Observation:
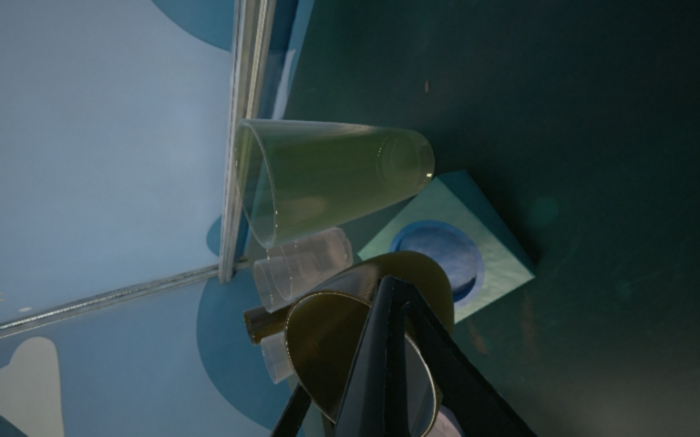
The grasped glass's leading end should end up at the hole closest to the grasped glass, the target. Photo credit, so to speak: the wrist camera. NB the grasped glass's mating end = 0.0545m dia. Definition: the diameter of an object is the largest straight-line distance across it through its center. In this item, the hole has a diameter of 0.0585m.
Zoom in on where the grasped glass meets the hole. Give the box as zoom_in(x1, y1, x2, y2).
zoom_in(300, 170, 550, 420)
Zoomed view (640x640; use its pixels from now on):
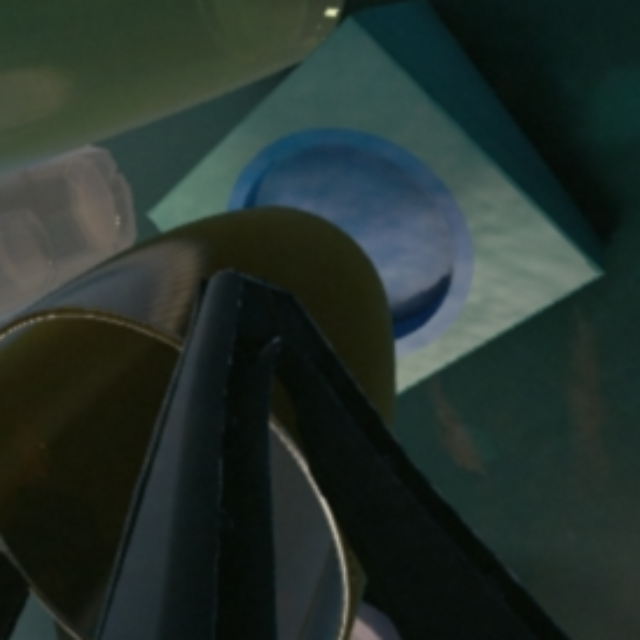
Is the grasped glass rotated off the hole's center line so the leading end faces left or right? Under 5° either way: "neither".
neither
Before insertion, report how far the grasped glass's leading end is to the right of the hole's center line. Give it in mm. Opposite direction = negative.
-5
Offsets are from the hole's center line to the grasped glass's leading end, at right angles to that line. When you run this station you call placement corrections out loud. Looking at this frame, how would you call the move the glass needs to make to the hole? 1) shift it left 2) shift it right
2
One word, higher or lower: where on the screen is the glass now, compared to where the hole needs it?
lower
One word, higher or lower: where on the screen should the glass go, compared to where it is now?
higher
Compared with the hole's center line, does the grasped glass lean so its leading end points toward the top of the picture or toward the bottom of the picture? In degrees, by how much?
1.4° up
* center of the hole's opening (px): [339, 247]
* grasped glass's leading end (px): [290, 294]
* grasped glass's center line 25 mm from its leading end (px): [253, 344]
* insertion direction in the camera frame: [0.51, -0.23, 0.83]
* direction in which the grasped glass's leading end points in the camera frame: [0.51, -0.26, 0.82]
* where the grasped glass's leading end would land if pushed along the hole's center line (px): [322, 253]
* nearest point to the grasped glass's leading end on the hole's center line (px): [308, 287]
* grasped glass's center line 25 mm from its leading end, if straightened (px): [253, 342]
